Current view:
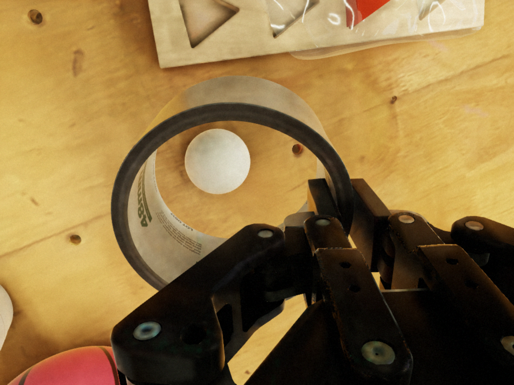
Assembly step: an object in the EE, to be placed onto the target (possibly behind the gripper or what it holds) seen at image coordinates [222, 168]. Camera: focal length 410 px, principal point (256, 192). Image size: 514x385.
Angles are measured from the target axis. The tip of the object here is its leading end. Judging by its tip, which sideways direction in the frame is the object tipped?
Right

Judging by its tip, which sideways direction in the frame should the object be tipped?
Left

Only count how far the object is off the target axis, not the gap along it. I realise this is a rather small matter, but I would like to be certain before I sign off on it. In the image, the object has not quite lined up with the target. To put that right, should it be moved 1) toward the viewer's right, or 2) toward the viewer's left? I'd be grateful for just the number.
2

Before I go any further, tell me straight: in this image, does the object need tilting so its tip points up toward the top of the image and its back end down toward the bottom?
No

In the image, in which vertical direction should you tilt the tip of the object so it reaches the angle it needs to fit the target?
Down

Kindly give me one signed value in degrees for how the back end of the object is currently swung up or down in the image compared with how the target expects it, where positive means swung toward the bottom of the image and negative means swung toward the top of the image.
+11°

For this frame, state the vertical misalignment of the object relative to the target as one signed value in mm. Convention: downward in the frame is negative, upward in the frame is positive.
+6.7 mm
